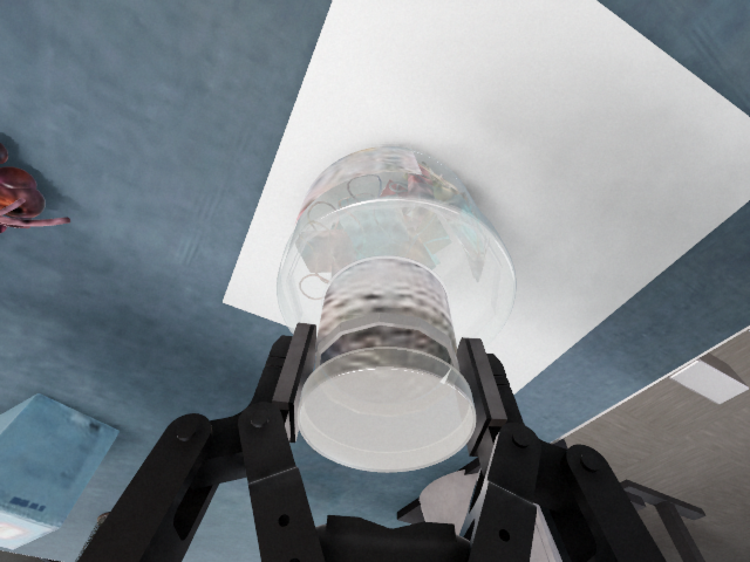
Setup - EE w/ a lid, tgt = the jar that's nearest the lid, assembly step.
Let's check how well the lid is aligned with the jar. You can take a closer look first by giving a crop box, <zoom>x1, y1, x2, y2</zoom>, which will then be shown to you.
<zoom>240, 220, 510, 490</zoom>
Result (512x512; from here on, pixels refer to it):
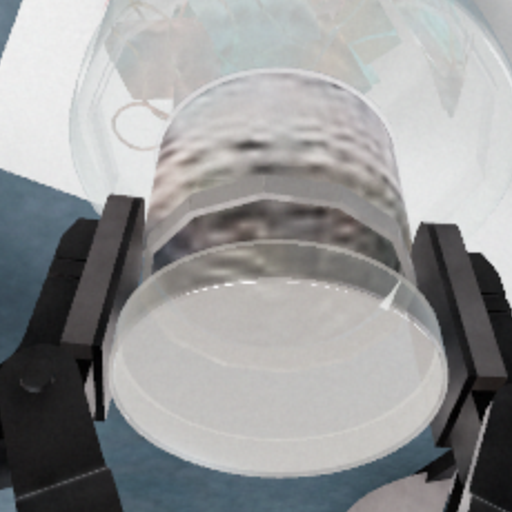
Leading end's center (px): (277, 353)
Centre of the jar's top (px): (276, 293)
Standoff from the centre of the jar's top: 10 mm
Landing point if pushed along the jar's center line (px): (276, 307)
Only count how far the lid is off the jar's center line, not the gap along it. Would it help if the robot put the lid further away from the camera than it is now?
No
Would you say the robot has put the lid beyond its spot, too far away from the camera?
Yes
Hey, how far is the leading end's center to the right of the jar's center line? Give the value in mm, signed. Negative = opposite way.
0
